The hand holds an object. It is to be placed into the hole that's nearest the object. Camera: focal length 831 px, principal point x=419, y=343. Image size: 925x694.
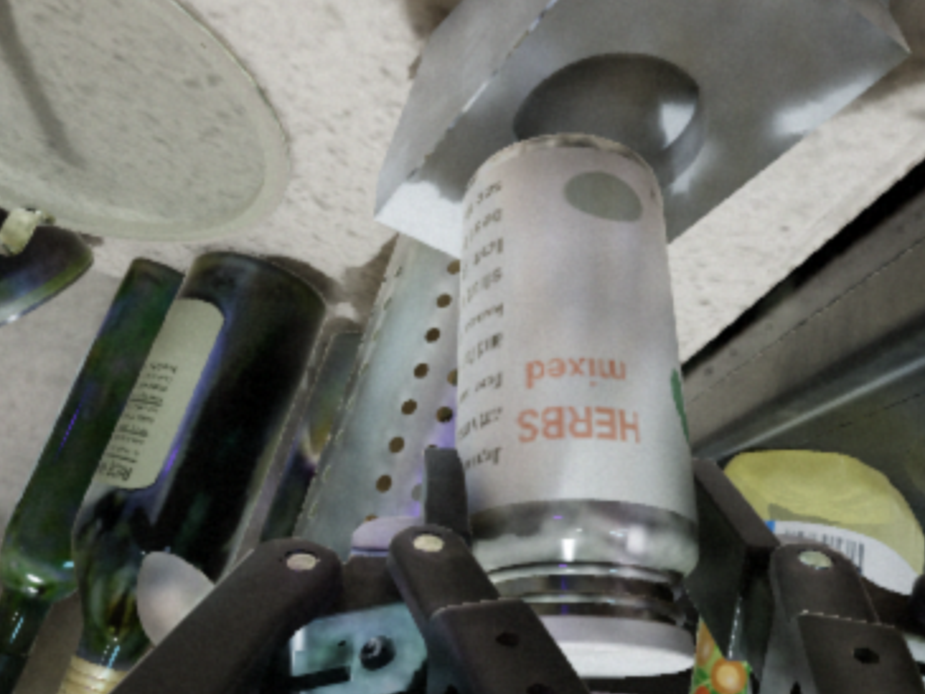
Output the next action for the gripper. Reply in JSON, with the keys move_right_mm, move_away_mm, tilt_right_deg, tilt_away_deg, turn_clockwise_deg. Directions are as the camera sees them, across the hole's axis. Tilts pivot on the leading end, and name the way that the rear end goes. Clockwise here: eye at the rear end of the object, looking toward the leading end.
{"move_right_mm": 12.7, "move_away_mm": -2.5, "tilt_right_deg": 2, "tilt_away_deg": -9, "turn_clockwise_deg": 0}

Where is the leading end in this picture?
x=559, y=192

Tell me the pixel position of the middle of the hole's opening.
x=607, y=137

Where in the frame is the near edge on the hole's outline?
x=600, y=54

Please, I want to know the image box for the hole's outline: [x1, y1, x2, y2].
[510, 52, 708, 207]

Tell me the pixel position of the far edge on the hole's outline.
x=613, y=207

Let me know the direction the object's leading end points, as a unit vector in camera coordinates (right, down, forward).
[0.05, -0.88, 0.47]

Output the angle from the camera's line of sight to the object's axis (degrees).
52.0

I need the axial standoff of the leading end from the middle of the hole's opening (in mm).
13.8

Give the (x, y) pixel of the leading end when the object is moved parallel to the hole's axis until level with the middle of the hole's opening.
x=555, y=153

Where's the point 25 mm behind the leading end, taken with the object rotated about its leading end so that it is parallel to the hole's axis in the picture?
x=565, y=271
